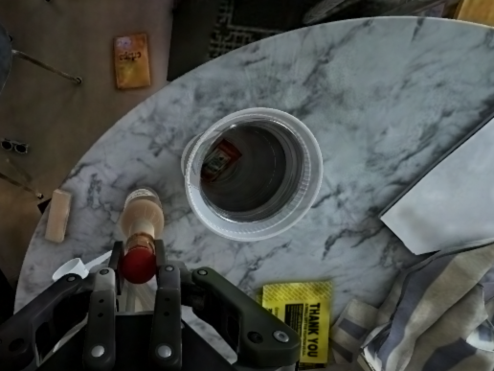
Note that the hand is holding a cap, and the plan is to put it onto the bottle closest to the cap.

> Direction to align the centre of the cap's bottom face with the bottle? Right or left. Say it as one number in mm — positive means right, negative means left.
-0.6
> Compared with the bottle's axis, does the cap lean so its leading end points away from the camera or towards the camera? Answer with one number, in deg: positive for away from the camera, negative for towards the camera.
22
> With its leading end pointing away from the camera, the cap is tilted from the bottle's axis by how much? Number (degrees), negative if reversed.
22
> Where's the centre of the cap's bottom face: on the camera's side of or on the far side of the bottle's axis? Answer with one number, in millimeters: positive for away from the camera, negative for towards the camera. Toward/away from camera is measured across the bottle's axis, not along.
-1.0
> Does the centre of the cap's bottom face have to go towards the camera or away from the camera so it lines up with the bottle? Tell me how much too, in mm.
Away, 1.0 mm
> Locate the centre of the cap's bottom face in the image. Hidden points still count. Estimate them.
[139, 264]
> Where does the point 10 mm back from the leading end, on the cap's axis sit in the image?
[138, 265]
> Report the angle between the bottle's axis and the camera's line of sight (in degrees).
27 degrees
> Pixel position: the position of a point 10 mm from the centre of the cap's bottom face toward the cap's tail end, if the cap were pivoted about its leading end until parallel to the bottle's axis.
[139, 271]
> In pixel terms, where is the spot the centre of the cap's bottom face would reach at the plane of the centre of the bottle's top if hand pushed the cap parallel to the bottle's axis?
[140, 255]
